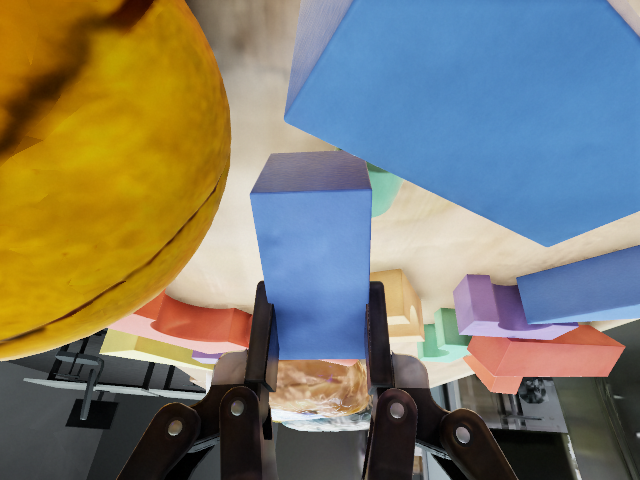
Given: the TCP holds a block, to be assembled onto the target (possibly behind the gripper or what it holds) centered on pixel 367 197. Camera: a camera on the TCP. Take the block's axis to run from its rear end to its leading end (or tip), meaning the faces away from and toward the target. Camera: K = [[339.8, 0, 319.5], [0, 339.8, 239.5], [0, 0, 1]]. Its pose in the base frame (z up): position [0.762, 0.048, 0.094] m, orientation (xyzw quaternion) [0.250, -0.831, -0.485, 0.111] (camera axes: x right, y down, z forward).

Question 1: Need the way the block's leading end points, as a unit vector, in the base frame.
[-0.23, 0.40, -0.89]
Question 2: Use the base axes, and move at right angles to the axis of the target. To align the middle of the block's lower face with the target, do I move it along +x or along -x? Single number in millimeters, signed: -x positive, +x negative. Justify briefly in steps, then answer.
Move right ≈ 21.0 mm, along [-0.82, -0.57, 0.00]
Move farther from the camera ≈ 2.2 mm, along [-0.57, 0.82, 0.00]
x: 21.0 × -0.82 + 2.2 × -0.57 = -18.5 mm
So: 18.5
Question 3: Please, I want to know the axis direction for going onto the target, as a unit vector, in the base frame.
[0.00, 0.00, -1.00]
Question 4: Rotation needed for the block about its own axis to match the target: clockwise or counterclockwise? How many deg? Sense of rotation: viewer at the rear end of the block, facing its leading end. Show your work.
Across its leading end, its midline runs from (280, 234) to (362, 232)
Matched to the target, that would run from (280, 228) to (361, 238)
So it's rolled about 10° counterclockwise
So: Clockwise, 10 degrees
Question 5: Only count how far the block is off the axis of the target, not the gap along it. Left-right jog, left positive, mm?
-21.0 mm
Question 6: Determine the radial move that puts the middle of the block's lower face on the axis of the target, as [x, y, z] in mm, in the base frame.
[-18.6, -10.1, 0.0]
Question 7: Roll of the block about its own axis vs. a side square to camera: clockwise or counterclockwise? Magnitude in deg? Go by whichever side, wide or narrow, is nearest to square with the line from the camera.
Counterclockwise, 6 degrees
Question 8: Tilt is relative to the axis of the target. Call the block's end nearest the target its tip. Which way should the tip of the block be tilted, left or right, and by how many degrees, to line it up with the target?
Right, 2 degrees
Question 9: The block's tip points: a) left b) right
a
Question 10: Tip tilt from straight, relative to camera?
27° away from the camera.
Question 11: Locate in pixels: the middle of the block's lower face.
(321, 233)
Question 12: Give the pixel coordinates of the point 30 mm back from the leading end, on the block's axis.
(318, 275)
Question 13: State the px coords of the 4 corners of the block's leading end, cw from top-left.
(269, 152), (363, 148), (361, 296), (289, 297)
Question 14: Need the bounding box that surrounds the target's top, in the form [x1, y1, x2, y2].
[350, 173, 389, 218]
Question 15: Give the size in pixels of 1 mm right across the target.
2.1
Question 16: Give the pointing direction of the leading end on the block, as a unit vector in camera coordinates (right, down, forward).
[0.04, -0.53, 0.85]
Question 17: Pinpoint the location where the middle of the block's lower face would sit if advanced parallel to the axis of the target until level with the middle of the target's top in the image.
(323, 194)
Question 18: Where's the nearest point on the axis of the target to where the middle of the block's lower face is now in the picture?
(368, 237)
